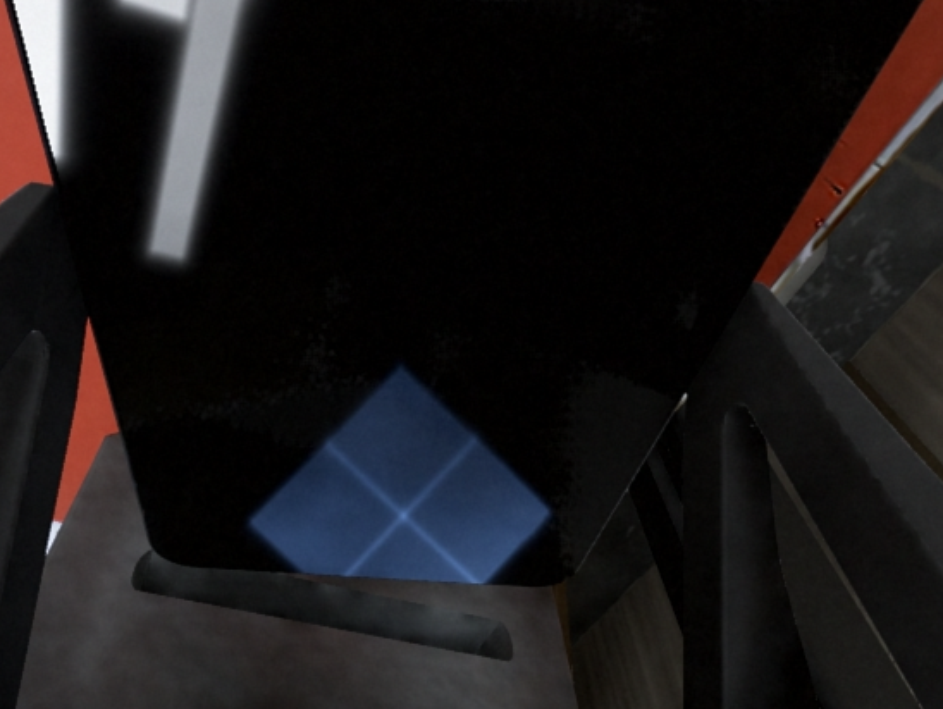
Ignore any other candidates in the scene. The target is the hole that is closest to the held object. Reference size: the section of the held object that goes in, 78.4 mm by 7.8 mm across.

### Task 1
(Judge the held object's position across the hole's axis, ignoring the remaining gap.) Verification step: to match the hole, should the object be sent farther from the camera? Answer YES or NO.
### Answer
YES

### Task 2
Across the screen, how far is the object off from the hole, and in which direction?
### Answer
0.9 mm to the right

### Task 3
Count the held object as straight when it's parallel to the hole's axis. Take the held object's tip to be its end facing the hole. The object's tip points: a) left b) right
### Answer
b

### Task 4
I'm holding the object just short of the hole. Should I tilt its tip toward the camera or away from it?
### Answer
Toward the camera.
